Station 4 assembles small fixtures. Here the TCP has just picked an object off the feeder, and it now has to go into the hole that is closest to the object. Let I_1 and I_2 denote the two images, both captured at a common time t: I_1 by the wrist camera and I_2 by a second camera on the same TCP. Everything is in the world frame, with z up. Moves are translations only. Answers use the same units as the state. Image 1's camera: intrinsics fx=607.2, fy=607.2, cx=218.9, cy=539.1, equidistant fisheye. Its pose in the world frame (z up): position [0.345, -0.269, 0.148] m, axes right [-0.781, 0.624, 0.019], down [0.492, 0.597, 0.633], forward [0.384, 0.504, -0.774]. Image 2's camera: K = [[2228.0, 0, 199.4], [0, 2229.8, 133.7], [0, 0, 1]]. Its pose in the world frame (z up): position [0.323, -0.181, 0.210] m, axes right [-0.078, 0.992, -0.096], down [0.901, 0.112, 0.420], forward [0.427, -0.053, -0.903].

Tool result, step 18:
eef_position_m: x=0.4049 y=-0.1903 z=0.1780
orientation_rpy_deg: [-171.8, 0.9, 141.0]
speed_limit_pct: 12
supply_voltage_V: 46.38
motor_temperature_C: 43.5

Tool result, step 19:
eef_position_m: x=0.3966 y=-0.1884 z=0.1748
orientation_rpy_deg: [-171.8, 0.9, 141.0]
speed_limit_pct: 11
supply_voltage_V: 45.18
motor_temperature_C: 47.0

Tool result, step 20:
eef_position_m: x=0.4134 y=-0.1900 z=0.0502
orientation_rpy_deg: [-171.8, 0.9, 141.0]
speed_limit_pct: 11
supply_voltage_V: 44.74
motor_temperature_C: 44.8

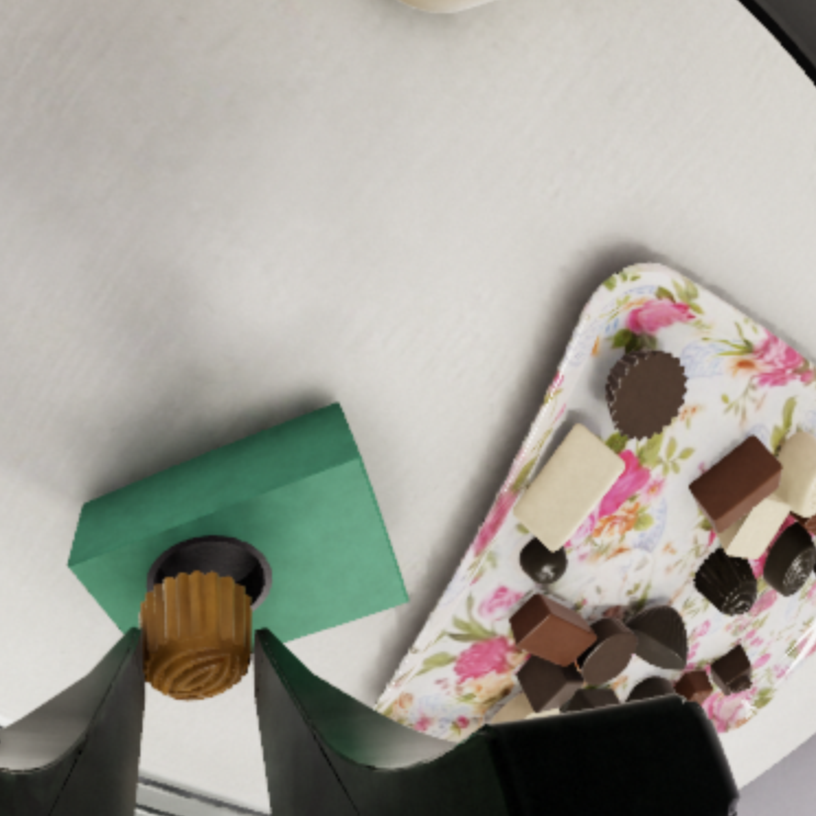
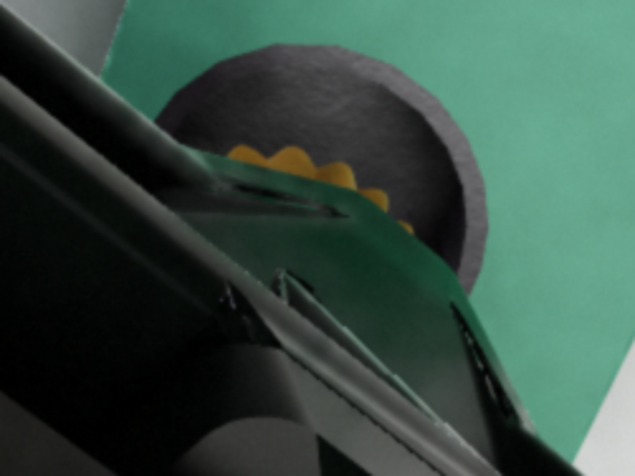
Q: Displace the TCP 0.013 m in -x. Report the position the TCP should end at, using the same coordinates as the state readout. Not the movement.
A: x=0.4004 y=-0.1900 z=0.0502
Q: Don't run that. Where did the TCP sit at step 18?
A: x=0.4049 y=-0.1903 z=0.1780
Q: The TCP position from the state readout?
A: x=0.4134 y=-0.1900 z=0.0502
